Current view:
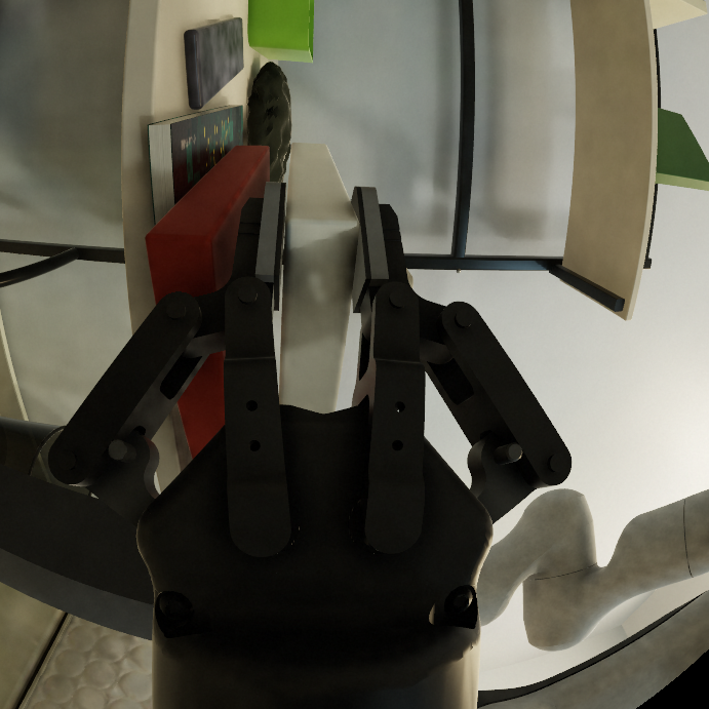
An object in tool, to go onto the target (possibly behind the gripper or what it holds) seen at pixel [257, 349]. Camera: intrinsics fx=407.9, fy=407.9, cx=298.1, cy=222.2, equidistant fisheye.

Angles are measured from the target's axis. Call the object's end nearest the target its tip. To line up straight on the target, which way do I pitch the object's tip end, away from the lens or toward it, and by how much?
Away from the lens, 4°

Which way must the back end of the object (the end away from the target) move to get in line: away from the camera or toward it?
Toward it

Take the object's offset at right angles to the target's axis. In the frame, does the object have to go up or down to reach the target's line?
It has to go down in the frame.
